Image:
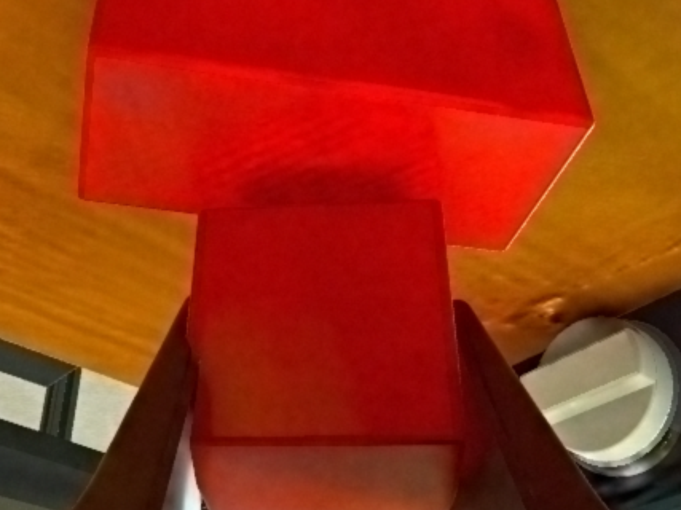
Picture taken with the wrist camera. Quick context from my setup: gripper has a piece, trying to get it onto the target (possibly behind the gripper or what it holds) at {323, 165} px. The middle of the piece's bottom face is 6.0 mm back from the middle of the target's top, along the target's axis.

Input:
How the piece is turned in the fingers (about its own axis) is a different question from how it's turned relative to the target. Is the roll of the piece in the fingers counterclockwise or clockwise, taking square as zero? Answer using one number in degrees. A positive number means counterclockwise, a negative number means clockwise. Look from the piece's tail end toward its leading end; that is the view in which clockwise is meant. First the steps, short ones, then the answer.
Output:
Across its leading end, its midline runs from (213,266) to (438,259)
Square in the fingers, that would run from (212,259) to (437,265)
So it's rolled about 6° counterclockwise
So: 6
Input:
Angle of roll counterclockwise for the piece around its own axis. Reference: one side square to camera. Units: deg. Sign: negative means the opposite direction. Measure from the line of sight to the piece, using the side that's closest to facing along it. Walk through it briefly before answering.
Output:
Across its leading end, its midline runs from (213,266) to (438,259)
Square to the camera, that would run from (212,263) to (438,262)
So it's rolled about 3° counterclockwise
So: 3
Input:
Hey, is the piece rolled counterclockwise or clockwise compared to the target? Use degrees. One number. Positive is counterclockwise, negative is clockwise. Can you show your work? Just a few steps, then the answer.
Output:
Across its leading end, its midline runs from (213,266) to (438,259)
Matched to the target, that would run from (213,248) to (432,276)
So it's rolled about 17° counterclockwise
So: 17
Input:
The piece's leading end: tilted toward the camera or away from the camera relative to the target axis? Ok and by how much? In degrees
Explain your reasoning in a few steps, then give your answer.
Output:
If it were straight, the piece would be seen about 57° from end-on
It's seen about 60° from end-on
Its tail end leans 60 - 57 = 3° away from the camera, so its leading end points toward the camera
So: 3° toward
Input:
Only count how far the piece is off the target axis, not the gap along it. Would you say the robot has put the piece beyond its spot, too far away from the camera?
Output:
Yes
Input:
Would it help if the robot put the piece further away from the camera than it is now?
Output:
No
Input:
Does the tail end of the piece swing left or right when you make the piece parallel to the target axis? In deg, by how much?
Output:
1° right
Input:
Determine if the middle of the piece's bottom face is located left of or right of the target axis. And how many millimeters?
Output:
0.4 mm left
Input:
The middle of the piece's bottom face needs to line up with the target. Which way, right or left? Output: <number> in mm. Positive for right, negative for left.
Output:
0.4
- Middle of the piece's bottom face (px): (324,262)
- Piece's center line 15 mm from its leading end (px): (325,368)
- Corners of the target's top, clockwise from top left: (84,46), (601,123), (506,256), (74,203)
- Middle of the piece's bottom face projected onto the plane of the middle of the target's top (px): (323,226)
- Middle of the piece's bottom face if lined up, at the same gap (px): (324,203)
